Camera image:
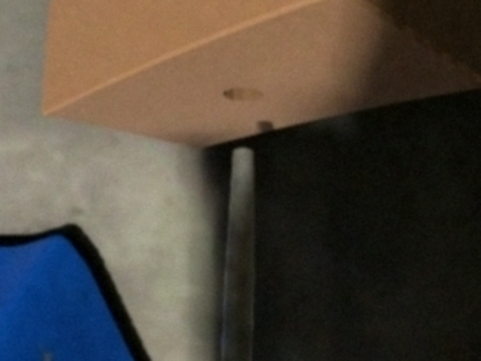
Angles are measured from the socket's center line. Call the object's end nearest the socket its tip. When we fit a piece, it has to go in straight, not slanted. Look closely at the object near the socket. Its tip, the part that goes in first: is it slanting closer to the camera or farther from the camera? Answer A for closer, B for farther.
B
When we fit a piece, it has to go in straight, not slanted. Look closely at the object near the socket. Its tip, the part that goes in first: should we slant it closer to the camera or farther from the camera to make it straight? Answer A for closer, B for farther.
A
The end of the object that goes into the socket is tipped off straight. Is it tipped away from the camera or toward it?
away
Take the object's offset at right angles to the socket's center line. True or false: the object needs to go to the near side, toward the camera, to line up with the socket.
True
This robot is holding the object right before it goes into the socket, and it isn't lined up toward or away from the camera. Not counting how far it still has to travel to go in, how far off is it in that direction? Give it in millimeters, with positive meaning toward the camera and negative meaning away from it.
-3 mm
